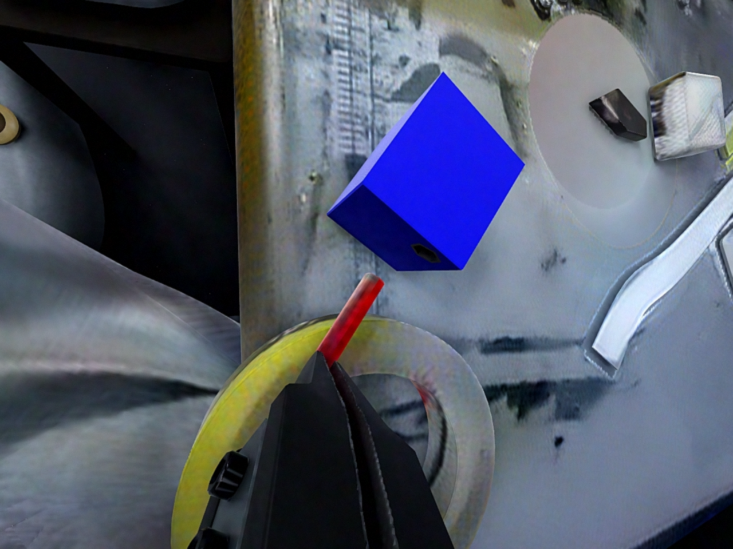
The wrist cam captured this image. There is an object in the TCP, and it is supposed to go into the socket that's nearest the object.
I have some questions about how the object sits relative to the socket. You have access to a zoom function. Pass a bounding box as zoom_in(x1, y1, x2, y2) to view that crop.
zoom_in(270, 140, 490, 360)
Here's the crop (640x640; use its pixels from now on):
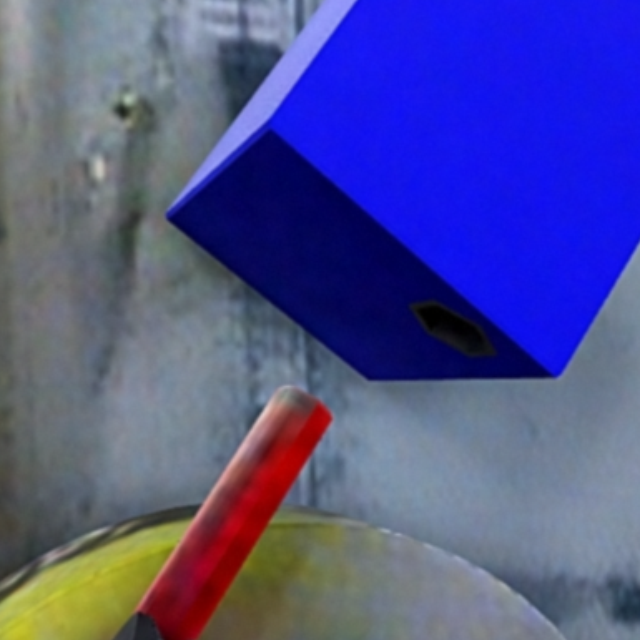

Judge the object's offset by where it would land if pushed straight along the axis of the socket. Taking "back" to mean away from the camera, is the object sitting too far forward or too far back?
too far back

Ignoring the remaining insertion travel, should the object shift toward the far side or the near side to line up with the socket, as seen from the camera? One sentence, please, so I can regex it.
It should shift toward the near side.

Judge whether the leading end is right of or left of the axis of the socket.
Left

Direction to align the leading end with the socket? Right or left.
Right

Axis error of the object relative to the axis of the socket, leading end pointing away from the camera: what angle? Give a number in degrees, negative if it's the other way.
1
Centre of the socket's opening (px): (452, 329)
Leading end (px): (307, 399)
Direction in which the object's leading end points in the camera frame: [0.53, -0.82, 0.21]
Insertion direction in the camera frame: [0.55, -0.81, 0.20]
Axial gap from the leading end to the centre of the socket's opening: 15 mm
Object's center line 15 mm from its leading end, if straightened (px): (230, 515)
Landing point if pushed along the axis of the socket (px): (379, 290)
